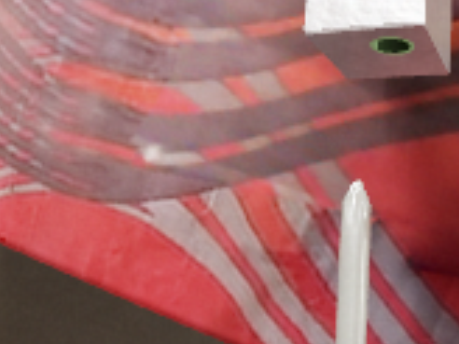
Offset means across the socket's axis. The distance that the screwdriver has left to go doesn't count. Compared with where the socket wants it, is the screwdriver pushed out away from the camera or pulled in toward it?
Pushed out
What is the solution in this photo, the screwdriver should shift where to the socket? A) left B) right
B
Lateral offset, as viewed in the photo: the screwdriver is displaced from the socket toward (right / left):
Left
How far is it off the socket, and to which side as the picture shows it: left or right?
4.5 mm to the left
